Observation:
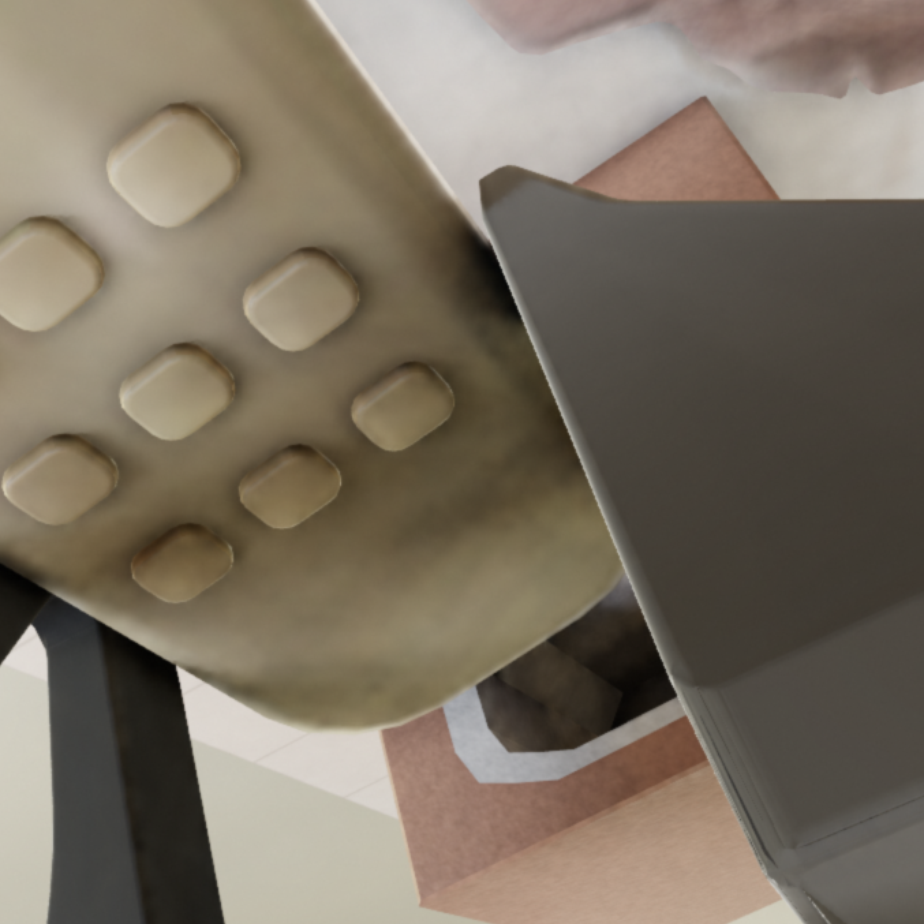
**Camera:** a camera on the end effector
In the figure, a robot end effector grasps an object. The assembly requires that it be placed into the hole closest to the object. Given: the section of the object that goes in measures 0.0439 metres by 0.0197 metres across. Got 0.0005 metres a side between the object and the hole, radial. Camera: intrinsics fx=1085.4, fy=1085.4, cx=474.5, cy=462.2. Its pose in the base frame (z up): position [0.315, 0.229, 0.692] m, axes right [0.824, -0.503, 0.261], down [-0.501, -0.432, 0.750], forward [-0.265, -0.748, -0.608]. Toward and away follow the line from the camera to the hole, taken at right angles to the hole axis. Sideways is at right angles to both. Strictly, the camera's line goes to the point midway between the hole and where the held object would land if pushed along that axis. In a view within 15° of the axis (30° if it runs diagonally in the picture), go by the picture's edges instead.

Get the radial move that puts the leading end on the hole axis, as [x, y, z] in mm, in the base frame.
[12.4, 0.0, 0.5]
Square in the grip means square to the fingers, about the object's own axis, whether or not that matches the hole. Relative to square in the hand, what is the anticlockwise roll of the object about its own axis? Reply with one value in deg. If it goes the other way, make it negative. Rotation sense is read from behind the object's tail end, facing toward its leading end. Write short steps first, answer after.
Across its leading end, its midline runs from [391, 689] to [612, 545]
Square in the fingers, that would run from [389, 680] to [616, 553]
So it's rolled about 5° anticlockwise
Answer: 5
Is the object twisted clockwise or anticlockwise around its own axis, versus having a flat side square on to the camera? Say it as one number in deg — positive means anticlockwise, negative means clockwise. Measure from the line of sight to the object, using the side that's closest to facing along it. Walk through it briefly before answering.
Across its leading end, its midline runs from [391, 689] to [612, 545]
Square to the camera, that would run from [409, 722] to [588, 517]
So it's rolled about 21° clockwise
Answer: -21
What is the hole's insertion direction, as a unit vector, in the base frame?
[0.00, -1.00, 0.00]
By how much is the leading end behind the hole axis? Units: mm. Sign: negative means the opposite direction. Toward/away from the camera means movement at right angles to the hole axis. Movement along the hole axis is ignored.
6.3
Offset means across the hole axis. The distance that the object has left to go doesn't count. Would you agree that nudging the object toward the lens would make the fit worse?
No
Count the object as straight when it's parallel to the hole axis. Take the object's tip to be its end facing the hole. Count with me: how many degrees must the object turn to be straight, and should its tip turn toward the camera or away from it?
7 degrees, away from the camera.
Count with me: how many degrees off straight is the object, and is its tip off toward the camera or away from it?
7 degrees, toward the camera.
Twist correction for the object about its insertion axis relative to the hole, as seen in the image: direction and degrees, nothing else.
clockwise 6°
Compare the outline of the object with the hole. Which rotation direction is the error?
Counterclockwise
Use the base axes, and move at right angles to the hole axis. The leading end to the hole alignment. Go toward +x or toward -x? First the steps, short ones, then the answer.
Move toward the bottom of the picture ≈ -10.7 mm, along [-0.88, 0.00, 0.47]
Move away from the viewer ≈ -6.3 mm, along [-0.47, 0.00, -0.88]
x: -10.7 × -0.88 + -6.3 × -0.47 = 12.4 mm
Answer: +x
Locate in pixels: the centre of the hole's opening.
[652, 605]
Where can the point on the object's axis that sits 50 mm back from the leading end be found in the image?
[149, 305]
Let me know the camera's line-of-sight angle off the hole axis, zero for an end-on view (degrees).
30°
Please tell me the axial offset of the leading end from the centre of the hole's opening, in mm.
12.2 mm
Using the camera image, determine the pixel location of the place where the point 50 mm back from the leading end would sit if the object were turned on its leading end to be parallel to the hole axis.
[141, 379]
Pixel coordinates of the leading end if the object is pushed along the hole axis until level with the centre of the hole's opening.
[553, 654]
